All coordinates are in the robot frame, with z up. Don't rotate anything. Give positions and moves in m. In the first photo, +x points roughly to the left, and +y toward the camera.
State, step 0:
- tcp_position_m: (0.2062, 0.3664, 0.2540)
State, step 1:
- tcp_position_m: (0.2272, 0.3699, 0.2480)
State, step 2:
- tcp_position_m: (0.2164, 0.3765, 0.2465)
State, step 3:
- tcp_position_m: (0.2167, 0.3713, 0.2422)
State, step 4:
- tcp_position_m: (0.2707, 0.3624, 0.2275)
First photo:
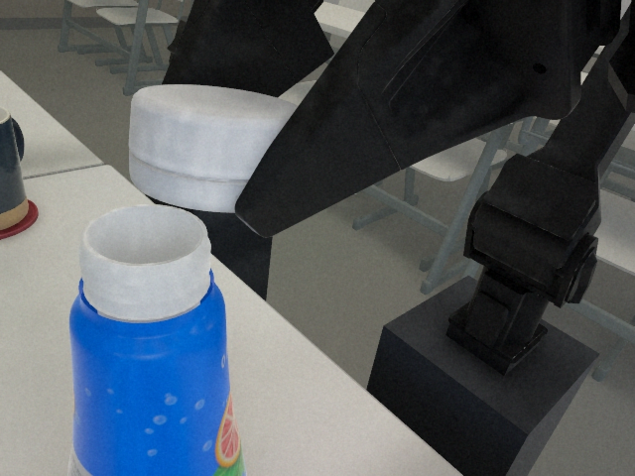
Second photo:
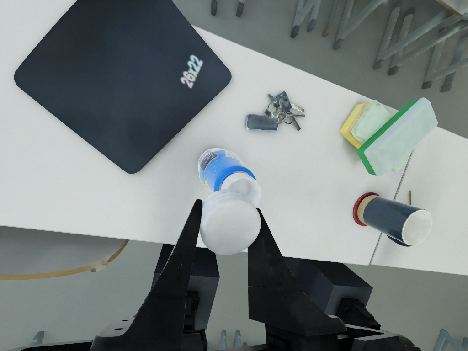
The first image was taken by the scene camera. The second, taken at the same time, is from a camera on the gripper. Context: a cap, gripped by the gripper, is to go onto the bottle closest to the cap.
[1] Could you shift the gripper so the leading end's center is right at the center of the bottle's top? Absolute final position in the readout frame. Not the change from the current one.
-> (0.2896, 0.3553, 0.2076)

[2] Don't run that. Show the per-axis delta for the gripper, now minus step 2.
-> (0.0543, -0.0141, -0.0190)
